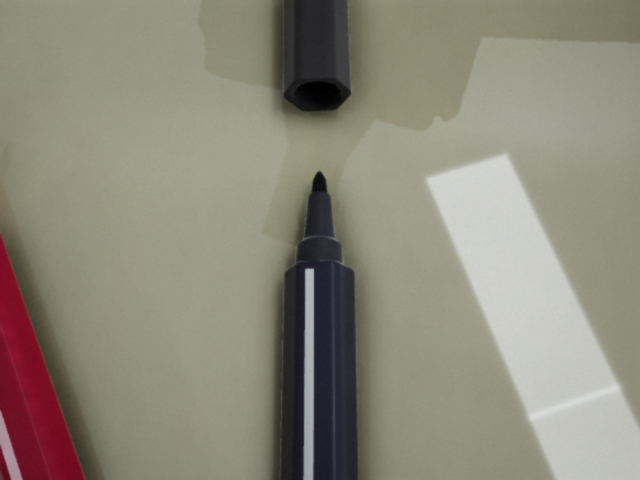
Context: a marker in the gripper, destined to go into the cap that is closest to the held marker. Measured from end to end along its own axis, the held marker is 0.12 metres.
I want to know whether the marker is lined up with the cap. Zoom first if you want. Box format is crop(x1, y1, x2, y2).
crop(160, 50, 490, 380)
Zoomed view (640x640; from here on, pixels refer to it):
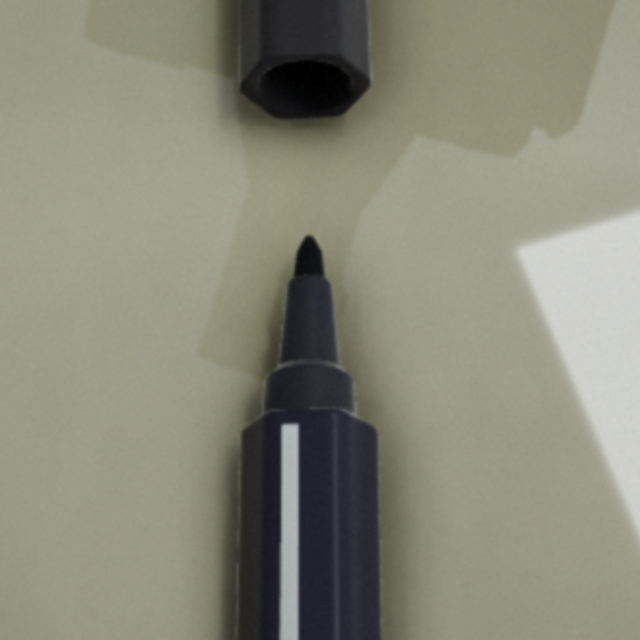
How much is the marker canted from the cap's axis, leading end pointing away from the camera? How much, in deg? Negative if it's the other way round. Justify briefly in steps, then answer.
If it were straight, the marker would be seen about 62° from end-on
It's seen about 62° from end-on
Its back end leans 62 - 62 = 0°
So: 0
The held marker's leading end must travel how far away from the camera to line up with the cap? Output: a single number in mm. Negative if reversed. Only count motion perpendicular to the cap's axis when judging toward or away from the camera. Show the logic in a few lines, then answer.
Leading end at [309, 235], cap at [305, 88]
Gap along the axis ≈ 13.2 mm
Pushed straight in, it lands at [306, 103]
Its miss has a component of 14.9 px away from the camera
Scale that way ≈ 6.32 px/mm
Offset = 14.9 / 6.32 = 2.4 mm
So: -2.4
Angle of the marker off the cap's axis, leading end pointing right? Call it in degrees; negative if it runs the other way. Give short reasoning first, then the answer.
Leading end at [309, 235]
20 mm back along its center line: [309, 457]
If it were straight, that would be at [313, 457]
The difference has a component of 4.4 px left
At about 12.51 px/mm, that's 4.4 / 12.51 = 0.4 mm
Its back end leans asin(0.4 / 20) = 1° that way, so its leading end points right
So: 1
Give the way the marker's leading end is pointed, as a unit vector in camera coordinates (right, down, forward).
[0.00, -0.92, 0.38]
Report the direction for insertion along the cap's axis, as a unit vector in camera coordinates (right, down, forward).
[-0.02, -0.92, 0.38]
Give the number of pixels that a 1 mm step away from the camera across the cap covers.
6.4
